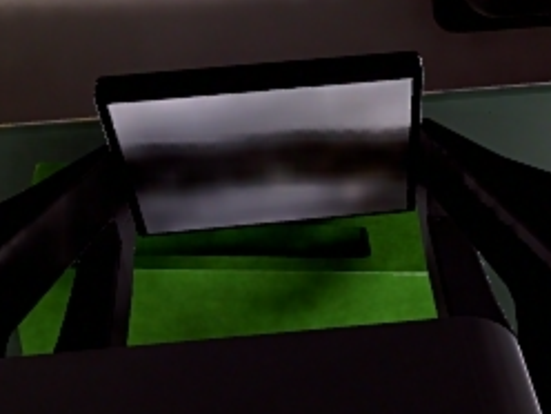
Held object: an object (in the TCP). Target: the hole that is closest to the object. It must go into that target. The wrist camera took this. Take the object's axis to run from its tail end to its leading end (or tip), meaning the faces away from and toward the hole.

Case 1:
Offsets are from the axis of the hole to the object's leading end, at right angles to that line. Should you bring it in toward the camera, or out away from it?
In toward the camera

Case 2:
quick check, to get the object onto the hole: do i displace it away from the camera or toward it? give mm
toward the camera, 2.1 mm

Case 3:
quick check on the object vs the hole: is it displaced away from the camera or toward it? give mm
away from the camera, 2.1 mm

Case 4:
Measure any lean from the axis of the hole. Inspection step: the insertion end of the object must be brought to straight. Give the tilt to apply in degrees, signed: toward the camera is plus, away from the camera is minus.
7°

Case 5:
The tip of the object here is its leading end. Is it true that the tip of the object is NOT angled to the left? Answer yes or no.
yes

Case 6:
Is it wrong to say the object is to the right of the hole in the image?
No

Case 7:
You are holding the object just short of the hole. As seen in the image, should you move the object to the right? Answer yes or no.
No

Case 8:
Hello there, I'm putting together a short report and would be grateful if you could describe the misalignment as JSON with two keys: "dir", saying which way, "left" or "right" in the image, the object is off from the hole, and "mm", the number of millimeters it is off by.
{"dir": "right", "mm": 9.2}
